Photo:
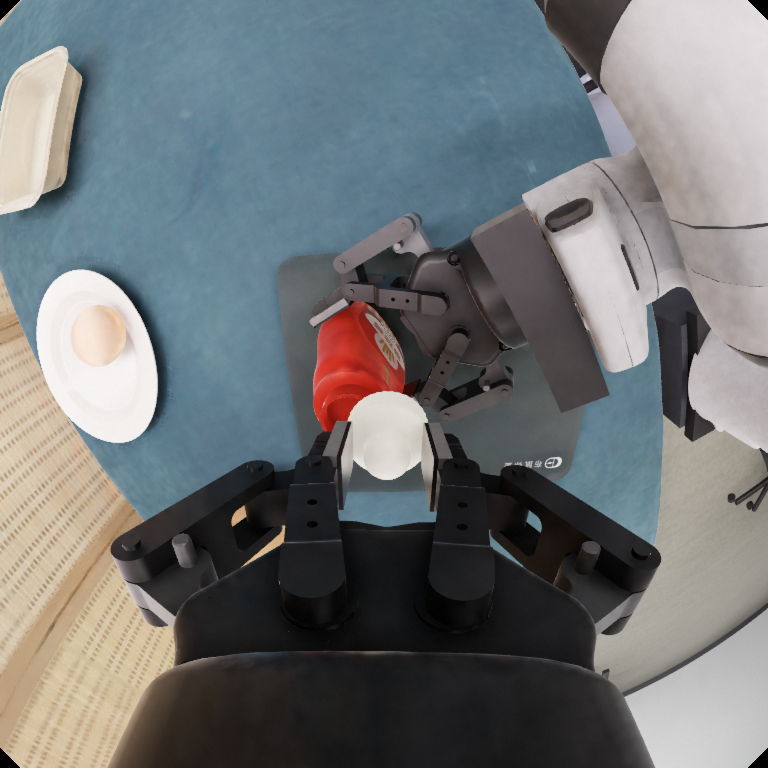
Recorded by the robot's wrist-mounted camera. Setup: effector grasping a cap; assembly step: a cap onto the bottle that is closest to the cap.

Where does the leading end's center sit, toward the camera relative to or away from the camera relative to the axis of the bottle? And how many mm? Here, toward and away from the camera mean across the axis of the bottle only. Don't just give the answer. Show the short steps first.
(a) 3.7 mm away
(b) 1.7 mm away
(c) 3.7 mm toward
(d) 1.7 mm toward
Leading end at [387, 427], bottle at [349, 420]
Gap along the axis ≈ 9.2 mm
Pushed straight on, it lands at [387, 418]
Its miss has a component of 6.5 px toward the camera
Scale that way ≈ 1.74 px/mm
Offset = 6.5 / 1.74 = 3.7 mm
Final answer: c
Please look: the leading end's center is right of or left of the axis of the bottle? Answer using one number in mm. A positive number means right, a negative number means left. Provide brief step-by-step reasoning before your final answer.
Leading end at [387, 427], bottle at [349, 420]
Gap along the axis ≈ 9.2 mm
Pushed straight on, it lands at [387, 418]
Its miss has a component of 38.1 px right
Scale that way ≈ 1.99 px/mm
Offset = 38.1 / 1.99 = 19.1 mm
Final answer: +19.1
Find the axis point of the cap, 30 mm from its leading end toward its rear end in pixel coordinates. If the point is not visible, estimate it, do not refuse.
[386, 464]
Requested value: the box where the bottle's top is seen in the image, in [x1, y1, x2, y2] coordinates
[320, 393, 378, 445]
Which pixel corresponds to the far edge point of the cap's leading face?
[382, 460]
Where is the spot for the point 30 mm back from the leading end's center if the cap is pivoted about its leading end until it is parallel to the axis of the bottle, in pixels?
[387, 464]
